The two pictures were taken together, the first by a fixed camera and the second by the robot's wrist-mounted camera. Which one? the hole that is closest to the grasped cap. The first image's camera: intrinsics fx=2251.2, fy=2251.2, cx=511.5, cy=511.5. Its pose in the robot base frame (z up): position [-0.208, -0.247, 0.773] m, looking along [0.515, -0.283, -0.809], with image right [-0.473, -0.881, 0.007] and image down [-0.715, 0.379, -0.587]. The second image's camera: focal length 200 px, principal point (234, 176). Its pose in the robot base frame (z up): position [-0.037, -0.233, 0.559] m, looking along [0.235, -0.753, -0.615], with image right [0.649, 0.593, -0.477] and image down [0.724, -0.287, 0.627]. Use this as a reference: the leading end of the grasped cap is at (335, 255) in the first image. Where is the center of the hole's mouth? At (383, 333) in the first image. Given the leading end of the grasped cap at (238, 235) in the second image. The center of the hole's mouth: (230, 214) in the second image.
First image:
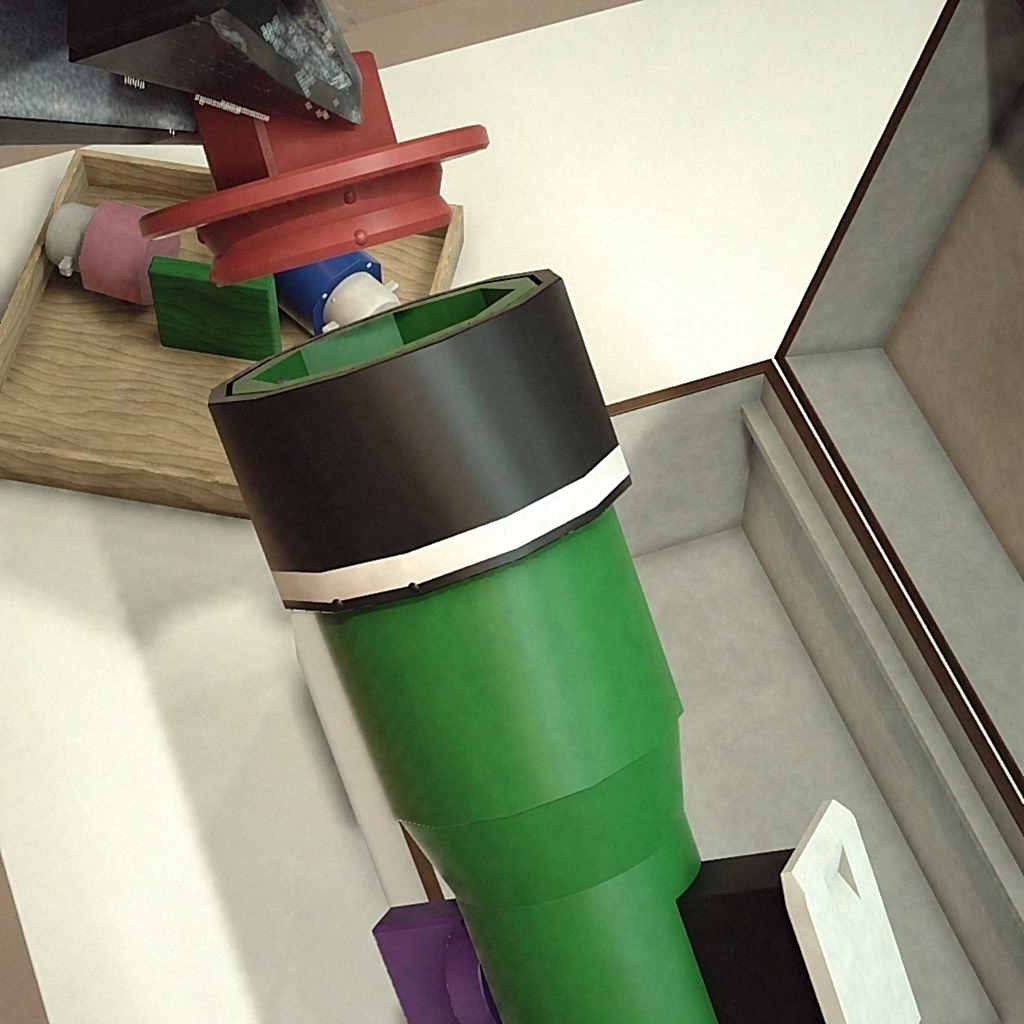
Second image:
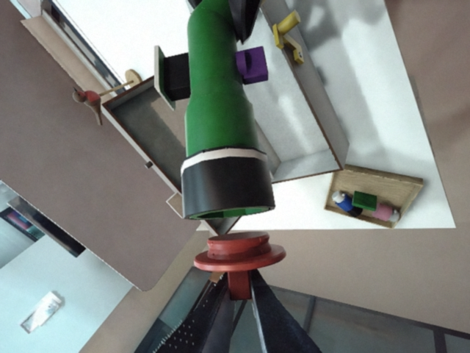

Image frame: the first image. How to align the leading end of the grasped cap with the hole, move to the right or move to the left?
right
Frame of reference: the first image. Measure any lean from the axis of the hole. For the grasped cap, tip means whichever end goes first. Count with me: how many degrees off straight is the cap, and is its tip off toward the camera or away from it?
4 degrees, toward the camera.
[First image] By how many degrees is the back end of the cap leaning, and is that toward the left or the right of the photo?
4°, toward the right.
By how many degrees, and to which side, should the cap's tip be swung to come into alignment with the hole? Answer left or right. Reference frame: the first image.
4 degrees, right
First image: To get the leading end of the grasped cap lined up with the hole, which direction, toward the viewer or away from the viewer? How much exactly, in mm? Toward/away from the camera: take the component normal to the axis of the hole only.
toward, 2.2 mm
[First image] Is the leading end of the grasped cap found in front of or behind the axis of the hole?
behind
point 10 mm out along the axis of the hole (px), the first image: (362, 275)
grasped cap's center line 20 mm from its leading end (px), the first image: (301, 134)
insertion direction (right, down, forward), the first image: [0.33, 0.92, 0.22]
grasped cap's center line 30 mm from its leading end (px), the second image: (243, 284)
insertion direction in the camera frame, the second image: [-0.11, -0.95, 0.28]
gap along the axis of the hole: 14.4 mm
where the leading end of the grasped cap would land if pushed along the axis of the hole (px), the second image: (235, 213)
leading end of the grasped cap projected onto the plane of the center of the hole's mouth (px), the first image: (365, 338)
